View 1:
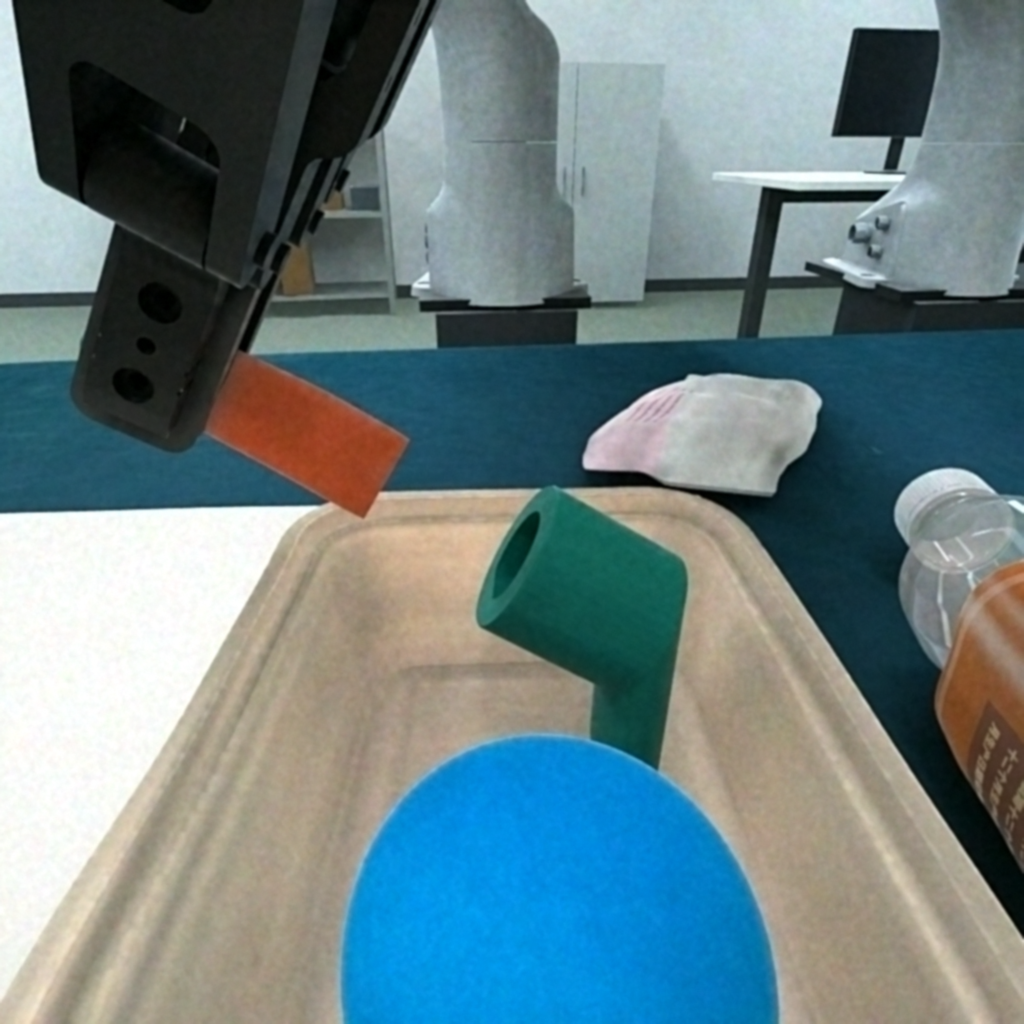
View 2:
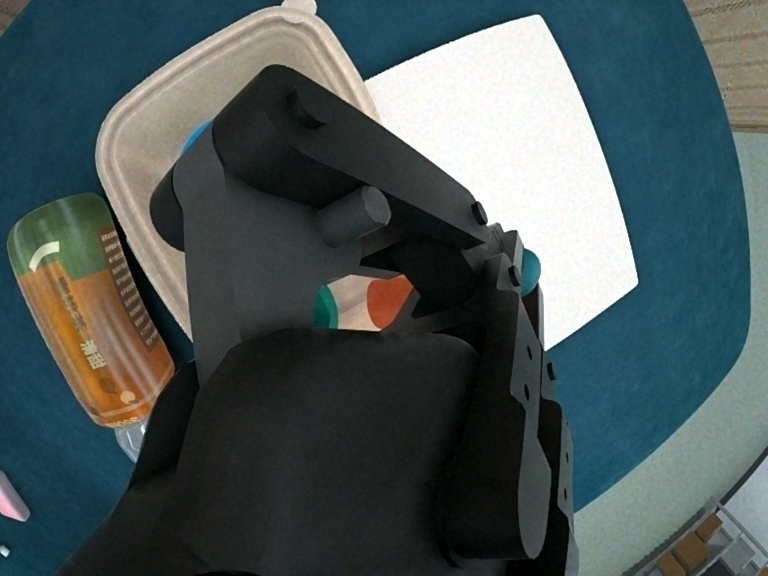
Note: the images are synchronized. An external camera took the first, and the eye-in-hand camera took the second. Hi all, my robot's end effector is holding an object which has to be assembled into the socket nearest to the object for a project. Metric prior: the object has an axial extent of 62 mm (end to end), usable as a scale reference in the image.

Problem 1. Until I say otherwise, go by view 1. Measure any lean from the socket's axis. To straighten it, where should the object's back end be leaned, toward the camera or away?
It should be leaned toward the camera.

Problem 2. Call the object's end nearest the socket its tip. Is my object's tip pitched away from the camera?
No.

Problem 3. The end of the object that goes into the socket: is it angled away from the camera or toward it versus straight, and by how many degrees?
Toward the camera, 3°

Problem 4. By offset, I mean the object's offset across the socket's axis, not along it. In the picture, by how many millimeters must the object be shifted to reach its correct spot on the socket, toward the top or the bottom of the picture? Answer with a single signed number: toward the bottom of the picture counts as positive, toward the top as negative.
+1.4 mm

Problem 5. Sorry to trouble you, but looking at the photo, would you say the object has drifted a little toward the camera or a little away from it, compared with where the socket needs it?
away
